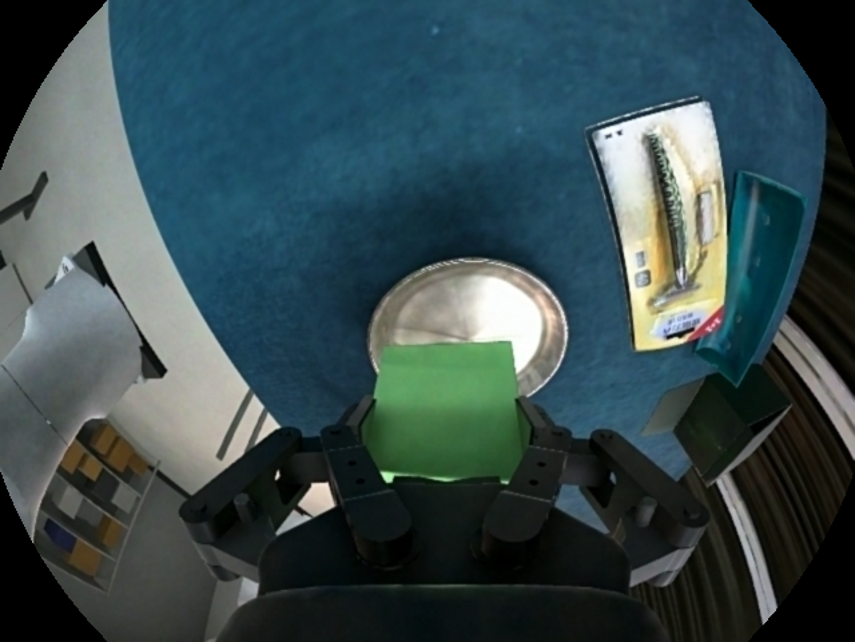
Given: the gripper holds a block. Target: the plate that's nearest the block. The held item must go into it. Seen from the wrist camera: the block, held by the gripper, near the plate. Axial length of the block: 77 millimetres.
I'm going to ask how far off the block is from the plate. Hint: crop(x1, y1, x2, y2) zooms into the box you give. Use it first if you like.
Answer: crop(210, 150, 670, 610)
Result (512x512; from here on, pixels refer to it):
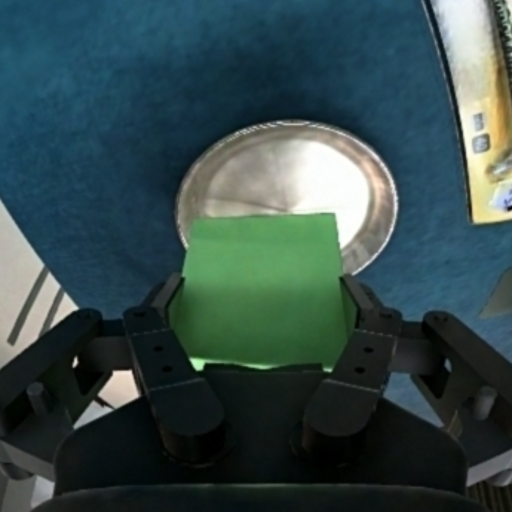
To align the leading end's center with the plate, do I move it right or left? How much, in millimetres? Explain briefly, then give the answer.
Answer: Leading end at [264, 254], plate at [288, 225]
Gap along the axis ≈ 26.8 mm
Pushed straight in, it lands at [263, 222]
Its miss has a component of 24.3 px left
Scale that way ≈ 1.64 px/mm
Offset = 24.3 / 1.64 = 14.8 mm
Final answer: 14.8 mm right
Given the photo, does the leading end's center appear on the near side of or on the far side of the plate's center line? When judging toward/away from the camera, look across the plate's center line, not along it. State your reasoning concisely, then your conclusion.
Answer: Leading end at [264, 254], plate at [288, 225]
Gap along the axis ≈ 26.8 mm
Pushed straight in, it lands at [263, 222]
Its miss has a component of 5.2 px to the near side
Scale that way ≈ 1.23 px/mm
Offset = 5.2 / 1.23 = 4.2 mm
Final answer: near side
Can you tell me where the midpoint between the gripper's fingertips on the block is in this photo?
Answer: [262, 295]
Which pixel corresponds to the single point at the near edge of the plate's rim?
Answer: [283, 126]
